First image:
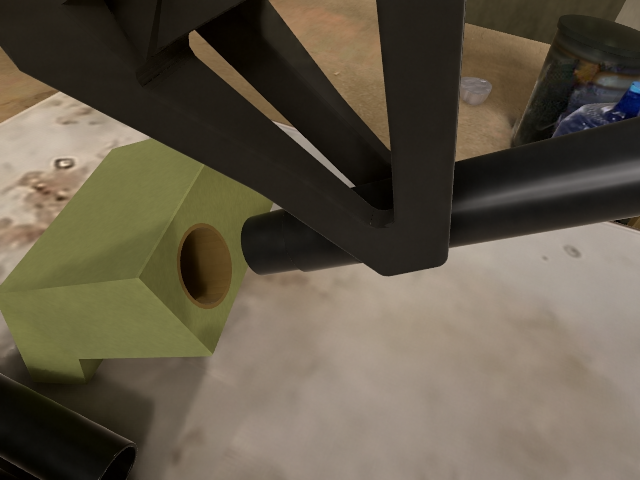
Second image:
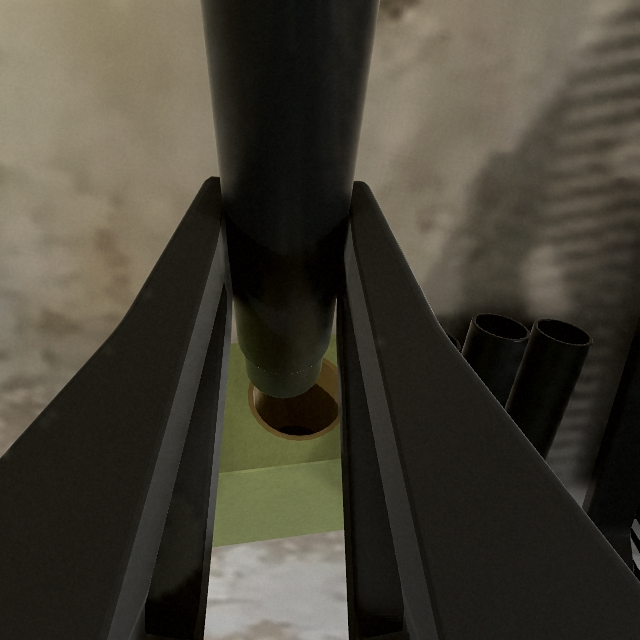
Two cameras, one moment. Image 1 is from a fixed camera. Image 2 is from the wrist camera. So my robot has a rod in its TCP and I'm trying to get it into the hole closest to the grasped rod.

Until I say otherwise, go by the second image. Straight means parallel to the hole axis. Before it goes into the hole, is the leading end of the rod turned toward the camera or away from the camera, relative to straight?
away
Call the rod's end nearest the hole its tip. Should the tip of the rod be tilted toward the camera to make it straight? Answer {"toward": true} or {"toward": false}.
{"toward": true}
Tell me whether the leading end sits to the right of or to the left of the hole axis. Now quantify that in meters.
0.004 m left
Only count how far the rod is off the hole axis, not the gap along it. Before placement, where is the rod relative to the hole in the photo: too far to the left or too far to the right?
It's too far to the left.
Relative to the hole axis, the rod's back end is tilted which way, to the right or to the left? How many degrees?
0.3° left
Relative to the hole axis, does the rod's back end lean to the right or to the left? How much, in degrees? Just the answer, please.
0.3° left
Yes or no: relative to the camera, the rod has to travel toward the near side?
No
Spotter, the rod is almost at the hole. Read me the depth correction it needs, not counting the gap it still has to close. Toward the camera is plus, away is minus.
-2 mm
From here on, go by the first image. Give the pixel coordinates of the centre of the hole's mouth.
(206, 265)
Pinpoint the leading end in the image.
(258, 245)
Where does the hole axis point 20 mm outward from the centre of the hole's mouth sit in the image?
(272, 258)
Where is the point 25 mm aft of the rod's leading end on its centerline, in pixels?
(347, 227)
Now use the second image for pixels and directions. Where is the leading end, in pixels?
(283, 363)
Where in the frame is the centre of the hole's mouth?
(298, 393)
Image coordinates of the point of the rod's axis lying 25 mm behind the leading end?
(284, 295)
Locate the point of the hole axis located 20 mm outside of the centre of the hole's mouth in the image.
(302, 345)
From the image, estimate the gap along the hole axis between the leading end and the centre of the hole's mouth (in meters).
0.015
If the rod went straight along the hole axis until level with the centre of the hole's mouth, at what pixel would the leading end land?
(282, 400)
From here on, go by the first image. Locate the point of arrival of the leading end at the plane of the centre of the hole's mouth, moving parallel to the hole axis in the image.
(209, 252)
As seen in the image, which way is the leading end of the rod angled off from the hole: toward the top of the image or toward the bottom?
bottom
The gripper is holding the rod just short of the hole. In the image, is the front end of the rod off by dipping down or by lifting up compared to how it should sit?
down
